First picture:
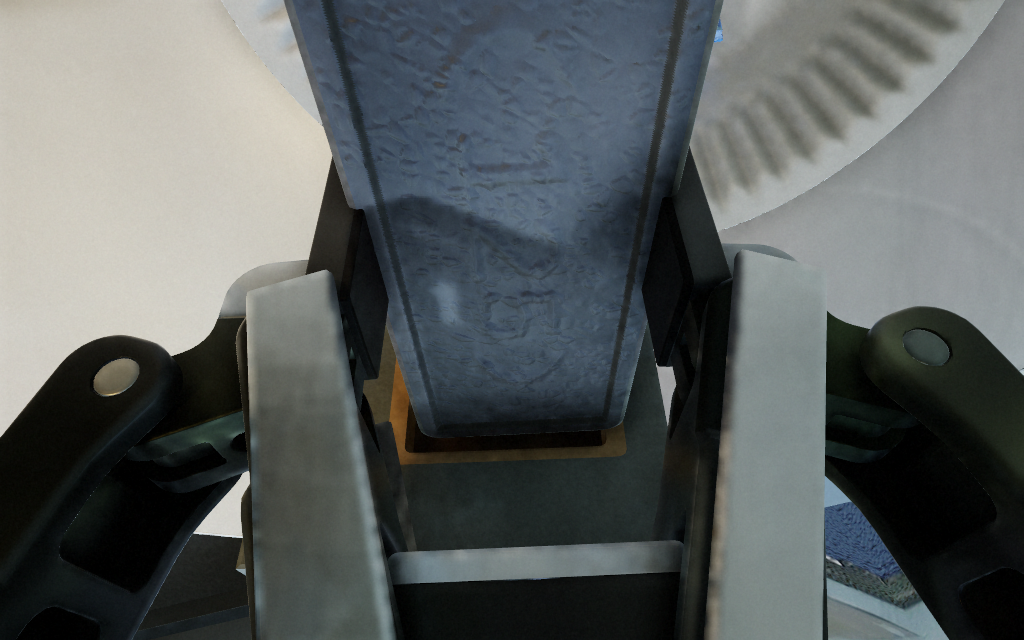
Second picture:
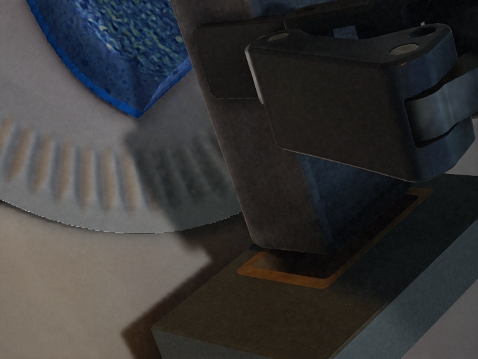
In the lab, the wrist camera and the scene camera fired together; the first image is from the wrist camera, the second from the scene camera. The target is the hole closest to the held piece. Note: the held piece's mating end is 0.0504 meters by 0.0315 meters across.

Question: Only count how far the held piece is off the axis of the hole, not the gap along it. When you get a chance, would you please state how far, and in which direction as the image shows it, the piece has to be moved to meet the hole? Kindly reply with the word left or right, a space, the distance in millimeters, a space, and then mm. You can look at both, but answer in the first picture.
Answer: left 4 mm
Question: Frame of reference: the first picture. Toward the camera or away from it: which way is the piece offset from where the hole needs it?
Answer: Away
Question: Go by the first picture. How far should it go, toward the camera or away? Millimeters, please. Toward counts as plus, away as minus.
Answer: +1 mm
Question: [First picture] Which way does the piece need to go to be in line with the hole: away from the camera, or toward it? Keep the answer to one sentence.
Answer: It needs to go toward the camera.
